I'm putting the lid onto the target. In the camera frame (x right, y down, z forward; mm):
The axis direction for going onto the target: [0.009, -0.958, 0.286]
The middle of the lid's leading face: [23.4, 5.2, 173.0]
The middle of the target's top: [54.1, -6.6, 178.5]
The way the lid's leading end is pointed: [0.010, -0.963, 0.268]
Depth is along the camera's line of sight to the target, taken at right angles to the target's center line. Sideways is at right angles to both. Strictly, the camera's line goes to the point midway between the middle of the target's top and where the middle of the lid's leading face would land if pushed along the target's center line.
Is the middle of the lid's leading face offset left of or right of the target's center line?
Left
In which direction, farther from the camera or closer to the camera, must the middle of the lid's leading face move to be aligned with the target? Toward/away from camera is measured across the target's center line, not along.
Farther
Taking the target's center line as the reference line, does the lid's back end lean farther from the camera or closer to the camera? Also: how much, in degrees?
Farther, 1°
